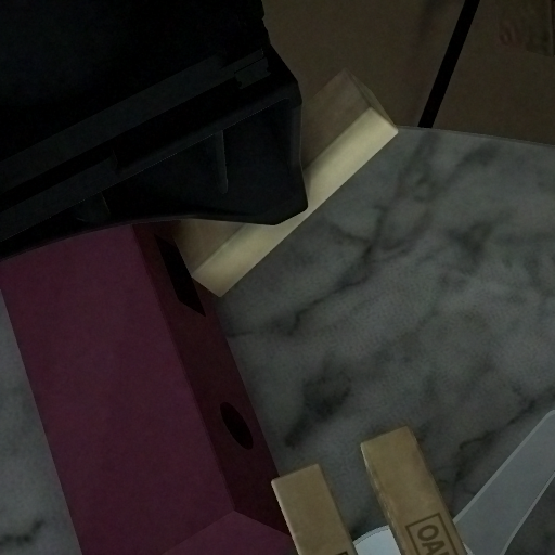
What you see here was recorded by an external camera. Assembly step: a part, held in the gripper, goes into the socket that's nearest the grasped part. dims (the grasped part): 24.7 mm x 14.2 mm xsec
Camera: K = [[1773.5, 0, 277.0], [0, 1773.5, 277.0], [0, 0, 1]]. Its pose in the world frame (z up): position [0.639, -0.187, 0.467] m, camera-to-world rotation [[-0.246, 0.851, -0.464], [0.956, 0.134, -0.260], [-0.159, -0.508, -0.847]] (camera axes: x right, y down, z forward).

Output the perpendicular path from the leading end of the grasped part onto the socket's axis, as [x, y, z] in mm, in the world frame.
[0.0, 0.1, -0.2]
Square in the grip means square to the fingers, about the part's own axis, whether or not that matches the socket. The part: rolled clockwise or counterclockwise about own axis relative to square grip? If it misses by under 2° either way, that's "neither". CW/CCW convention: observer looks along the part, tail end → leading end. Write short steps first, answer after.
Across its leading end, its midline runs from (179, 254) to (209, 276)
Square in the fingers, that would run from (181, 257) to (207, 272)
So it's rolled about 13° clockwise
Answer: clockwise
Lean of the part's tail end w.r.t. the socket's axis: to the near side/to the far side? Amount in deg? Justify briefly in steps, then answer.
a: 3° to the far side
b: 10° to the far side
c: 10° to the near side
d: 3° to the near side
If it were straight, the part would be seen about 72° from end-on
It's seen about 75° from end-on
Its tail end leans 75 - 72 = 3° to the far side, so its leading end points to the near side
Answer: a
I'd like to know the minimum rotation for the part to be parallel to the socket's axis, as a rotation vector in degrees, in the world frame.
[-4, 1, -9]
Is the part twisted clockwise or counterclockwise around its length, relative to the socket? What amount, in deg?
clockwise, 15°
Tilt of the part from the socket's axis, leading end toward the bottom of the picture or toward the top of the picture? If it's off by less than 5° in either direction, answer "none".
down
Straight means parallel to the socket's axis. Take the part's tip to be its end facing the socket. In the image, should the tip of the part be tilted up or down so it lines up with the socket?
up
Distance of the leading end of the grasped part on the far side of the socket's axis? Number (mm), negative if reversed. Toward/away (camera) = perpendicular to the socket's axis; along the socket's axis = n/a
-0.2
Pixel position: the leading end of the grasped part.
(194, 265)
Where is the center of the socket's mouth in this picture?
(179, 275)
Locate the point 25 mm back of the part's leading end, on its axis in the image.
(252, 211)
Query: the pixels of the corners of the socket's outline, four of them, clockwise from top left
(153, 232), (181, 251), (206, 317), (178, 300)
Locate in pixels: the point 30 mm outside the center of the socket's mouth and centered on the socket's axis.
(257, 223)
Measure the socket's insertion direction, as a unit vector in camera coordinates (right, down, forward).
[-0.81, 0.52, 0.28]
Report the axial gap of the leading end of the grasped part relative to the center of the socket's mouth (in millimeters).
5.8 mm
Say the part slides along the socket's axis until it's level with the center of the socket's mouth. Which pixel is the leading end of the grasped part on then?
(179, 275)
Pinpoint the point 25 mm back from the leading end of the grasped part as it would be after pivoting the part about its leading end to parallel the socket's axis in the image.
(259, 222)
